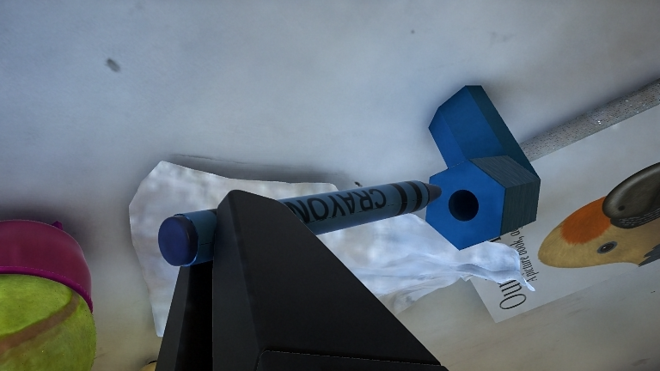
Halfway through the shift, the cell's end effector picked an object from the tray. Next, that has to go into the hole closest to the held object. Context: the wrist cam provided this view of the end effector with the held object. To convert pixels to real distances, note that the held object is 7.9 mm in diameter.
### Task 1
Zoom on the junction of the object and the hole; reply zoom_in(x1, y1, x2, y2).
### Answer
zoom_in(360, 70, 540, 250)
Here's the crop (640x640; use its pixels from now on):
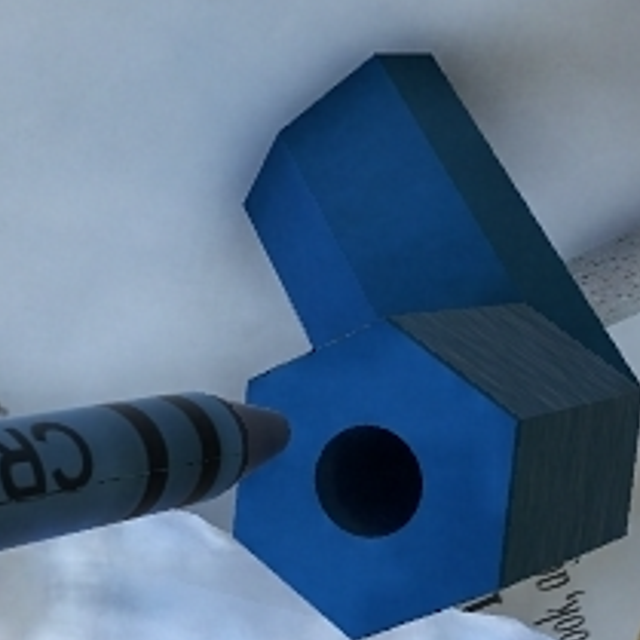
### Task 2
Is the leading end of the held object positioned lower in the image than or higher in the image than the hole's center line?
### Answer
Higher
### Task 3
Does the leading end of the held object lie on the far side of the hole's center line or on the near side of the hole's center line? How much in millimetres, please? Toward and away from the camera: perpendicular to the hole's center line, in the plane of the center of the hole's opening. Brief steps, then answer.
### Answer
Leading end at (272, 431), hole at (367, 481)
Gap along the axis ≈ 29.2 mm
Pushed straight in, it lands at (418, 403)
Its miss has a component of 68.0 px to the near side
Scale that way ≈ 10.76 px/mm
Offset = 68.0 / 10.76 = 6.3 mm
=> Near side, 6.3 mm
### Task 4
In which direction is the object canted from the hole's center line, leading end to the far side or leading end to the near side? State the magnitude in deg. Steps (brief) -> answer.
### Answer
If it were straight, the object would be seen about 26° from end-on
It's seen about 27° from end-on
Its tail end leans 27 - 26 = 1° to the far side, so its leading end points to the near side
=> Near side, 1°
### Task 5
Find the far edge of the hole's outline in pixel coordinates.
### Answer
(316, 492)
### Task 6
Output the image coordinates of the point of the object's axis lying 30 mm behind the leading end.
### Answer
(58, 472)
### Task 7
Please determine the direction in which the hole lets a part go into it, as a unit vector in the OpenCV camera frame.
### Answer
[0.59, -0.08, 0.80]
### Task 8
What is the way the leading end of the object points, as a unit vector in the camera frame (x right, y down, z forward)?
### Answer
[0.60, -0.08, 0.79]
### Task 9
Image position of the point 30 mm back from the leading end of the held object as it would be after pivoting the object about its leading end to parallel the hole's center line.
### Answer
(64, 472)
